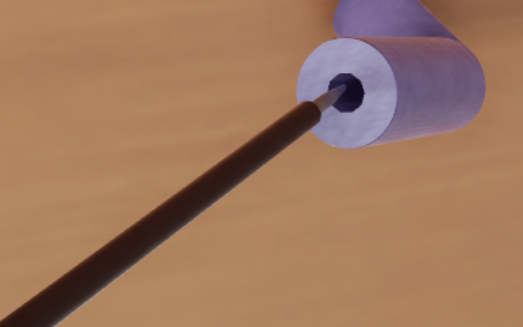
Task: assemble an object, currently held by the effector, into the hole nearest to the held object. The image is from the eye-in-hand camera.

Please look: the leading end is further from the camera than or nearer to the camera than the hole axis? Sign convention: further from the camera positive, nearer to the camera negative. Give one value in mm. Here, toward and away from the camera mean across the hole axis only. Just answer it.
-1.9

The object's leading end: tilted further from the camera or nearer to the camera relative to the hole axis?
Nearer

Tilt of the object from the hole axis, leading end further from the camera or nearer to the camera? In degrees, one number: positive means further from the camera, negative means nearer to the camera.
-5.2
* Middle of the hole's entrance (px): (345, 92)
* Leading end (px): (345, 86)
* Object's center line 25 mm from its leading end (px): (264, 146)
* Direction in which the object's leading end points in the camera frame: [0.51, -0.22, 0.83]
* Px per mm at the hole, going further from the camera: 5.9
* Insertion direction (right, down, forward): [0.48, 0.09, 0.87]
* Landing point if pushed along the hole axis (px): (356, 85)
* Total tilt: 17.8 degrees
